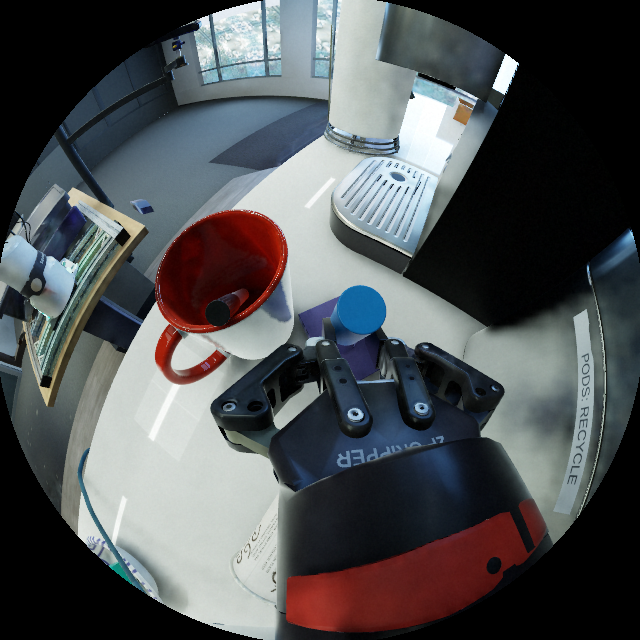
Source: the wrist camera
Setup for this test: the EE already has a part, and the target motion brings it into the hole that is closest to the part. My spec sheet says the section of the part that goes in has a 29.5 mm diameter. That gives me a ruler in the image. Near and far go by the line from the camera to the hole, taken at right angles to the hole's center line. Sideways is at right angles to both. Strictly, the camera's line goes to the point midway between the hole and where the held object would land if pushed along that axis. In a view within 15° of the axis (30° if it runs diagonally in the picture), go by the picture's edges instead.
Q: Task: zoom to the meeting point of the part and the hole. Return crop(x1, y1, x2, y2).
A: crop(270, 280, 390, 400)
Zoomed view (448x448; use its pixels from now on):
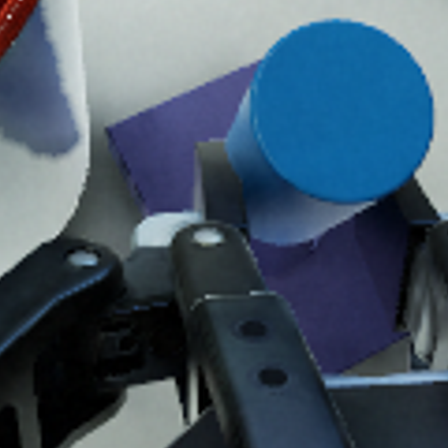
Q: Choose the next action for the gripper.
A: Swing the part's rear end 4° left and 7° away from the camera, pivoting on its leading end. Move the part 0.6 mm left and 2.8 mm towards the camera. Then push it straight in.
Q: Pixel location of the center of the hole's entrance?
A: [261, 215]
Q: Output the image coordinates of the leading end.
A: [281, 178]
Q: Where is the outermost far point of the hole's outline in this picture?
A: [285, 162]
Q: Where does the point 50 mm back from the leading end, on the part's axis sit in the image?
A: [331, 123]
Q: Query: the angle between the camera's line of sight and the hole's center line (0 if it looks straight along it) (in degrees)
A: 17°
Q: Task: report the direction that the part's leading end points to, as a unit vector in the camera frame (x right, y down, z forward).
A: [-0.05, 0.21, 0.98]
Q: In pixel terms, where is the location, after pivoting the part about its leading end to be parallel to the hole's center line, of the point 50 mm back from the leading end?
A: [324, 82]
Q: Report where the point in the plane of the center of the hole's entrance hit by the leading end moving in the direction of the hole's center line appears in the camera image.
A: [268, 207]
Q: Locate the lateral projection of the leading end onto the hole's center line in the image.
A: [274, 188]
